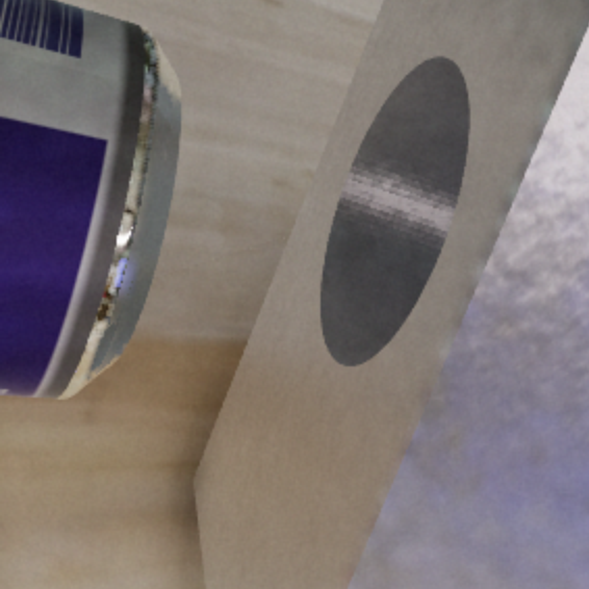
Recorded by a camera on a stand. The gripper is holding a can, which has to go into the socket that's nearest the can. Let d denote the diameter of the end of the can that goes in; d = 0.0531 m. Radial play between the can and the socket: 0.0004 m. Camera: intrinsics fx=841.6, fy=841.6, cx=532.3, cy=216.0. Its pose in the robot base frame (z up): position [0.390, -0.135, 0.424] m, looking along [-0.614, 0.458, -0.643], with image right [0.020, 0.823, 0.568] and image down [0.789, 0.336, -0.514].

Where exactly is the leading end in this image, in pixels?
(136, 215)

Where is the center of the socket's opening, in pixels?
(386, 207)

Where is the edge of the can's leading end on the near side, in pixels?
(168, 231)

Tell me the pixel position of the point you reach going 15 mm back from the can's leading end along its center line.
(18, 194)

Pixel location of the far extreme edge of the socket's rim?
(339, 198)

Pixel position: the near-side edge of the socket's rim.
(452, 219)

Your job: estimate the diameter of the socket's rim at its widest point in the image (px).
324 px

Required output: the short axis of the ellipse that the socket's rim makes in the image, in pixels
113 px

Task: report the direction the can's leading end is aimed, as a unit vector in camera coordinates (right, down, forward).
[0.80, 0.19, 0.56]

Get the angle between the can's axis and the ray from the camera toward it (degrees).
80.5°

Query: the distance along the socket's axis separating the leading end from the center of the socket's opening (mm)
36 mm

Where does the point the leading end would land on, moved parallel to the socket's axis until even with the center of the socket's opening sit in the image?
(365, 279)

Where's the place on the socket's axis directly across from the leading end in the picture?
(164, 134)

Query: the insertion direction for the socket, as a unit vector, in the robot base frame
[-0.05, 1.00, 0.00]

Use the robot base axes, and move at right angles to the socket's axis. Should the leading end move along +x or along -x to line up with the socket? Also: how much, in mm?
-x, 10 mm

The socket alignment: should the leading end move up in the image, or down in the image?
up

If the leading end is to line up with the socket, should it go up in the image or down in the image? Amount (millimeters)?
up, 12 mm

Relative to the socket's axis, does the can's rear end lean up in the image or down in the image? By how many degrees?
down, 5.6°

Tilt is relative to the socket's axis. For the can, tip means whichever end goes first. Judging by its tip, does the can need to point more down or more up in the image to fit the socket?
down

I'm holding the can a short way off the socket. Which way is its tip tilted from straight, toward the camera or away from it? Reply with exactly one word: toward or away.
away
